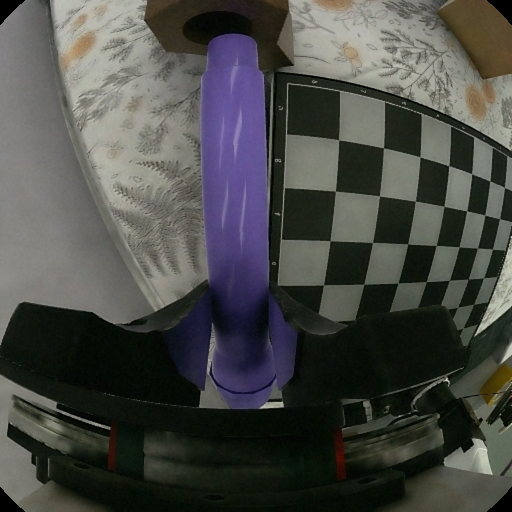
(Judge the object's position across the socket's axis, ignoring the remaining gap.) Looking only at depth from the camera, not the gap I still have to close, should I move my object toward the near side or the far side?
Toward the near side.
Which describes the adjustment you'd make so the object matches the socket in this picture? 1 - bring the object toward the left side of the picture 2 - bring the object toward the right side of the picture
1
